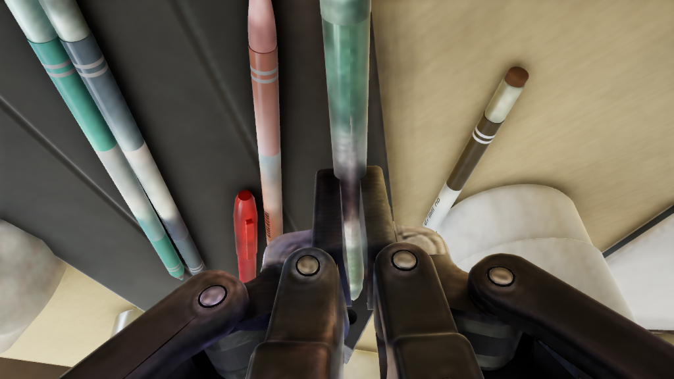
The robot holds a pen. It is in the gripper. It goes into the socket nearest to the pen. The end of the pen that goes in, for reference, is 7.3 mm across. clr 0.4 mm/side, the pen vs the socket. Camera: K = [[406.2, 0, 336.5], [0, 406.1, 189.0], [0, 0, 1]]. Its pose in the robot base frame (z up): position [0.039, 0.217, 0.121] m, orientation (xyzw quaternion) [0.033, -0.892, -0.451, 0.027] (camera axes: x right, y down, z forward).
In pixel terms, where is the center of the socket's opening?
(349, 316)

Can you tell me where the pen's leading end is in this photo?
(353, 299)

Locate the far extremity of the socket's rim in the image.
(351, 309)

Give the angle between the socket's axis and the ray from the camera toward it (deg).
20°

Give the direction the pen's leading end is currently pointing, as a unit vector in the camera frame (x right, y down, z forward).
[0.04, 0.59, 0.81]

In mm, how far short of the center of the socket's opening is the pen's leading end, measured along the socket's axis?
17 mm

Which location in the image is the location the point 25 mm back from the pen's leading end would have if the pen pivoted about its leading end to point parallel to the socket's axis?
(360, 277)

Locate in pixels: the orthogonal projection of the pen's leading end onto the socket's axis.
(353, 304)

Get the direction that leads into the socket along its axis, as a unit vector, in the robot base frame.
[0.00, 1.00, 0.00]

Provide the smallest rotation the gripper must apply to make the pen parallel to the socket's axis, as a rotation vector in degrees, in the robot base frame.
[0, 0, -7]

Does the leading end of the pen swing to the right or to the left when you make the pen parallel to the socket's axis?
Left

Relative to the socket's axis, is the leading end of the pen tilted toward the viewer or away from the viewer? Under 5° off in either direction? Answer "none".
none

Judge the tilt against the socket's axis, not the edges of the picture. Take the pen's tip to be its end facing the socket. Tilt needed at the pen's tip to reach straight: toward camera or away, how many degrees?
Toward, 3°

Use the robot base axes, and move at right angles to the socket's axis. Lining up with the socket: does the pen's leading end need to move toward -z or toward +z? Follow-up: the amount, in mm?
+z, 3 mm

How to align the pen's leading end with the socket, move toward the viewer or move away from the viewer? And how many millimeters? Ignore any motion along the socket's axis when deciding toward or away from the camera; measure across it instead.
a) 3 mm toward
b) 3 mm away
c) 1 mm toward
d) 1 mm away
a

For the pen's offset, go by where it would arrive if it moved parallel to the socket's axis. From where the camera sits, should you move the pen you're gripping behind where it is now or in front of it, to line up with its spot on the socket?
In front
